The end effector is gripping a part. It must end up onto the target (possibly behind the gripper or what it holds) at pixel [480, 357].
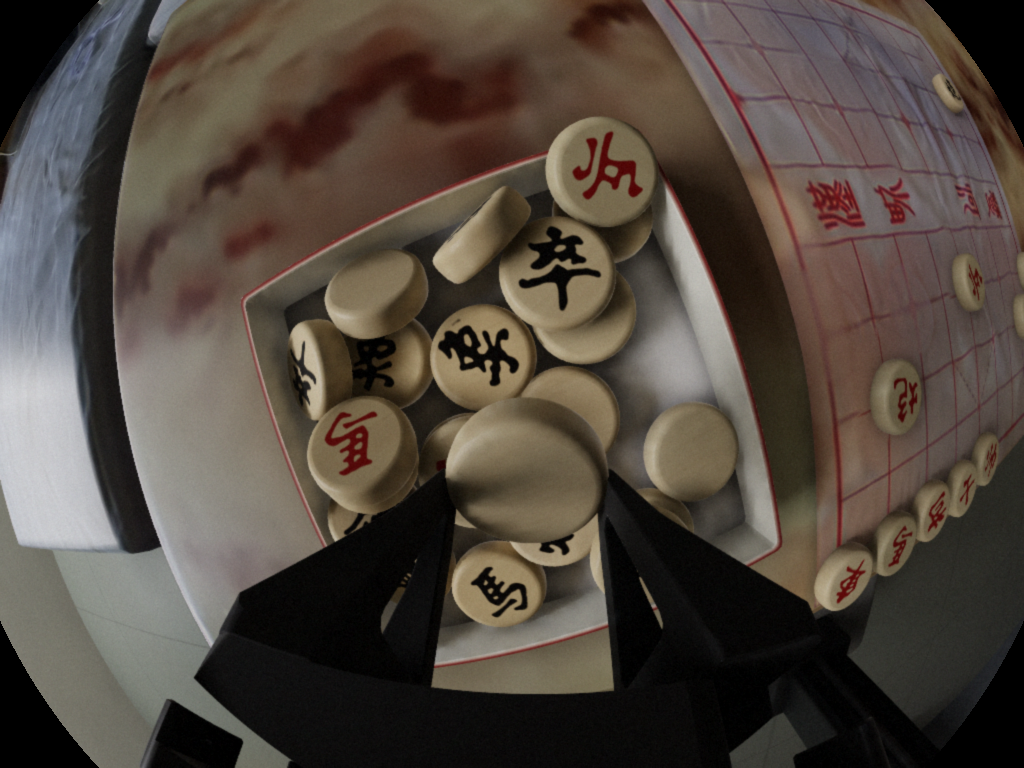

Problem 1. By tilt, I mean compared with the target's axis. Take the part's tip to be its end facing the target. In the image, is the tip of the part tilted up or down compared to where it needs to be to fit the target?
up

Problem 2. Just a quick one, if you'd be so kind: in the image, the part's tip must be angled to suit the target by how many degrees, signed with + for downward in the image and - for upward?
+23.4°

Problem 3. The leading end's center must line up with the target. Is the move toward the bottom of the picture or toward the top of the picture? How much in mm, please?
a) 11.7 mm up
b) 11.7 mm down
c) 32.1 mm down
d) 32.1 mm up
d
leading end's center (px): (528, 459)
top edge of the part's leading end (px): (527, 394)
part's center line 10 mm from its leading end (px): (526, 480)
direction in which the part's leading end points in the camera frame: [0.09, -0.44, 0.90]

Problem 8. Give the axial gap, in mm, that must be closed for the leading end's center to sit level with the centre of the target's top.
Hard to tell when looking along the axis: roughly 32 to 49 mm. A look from the side would help.
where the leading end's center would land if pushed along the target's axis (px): (531, 434)
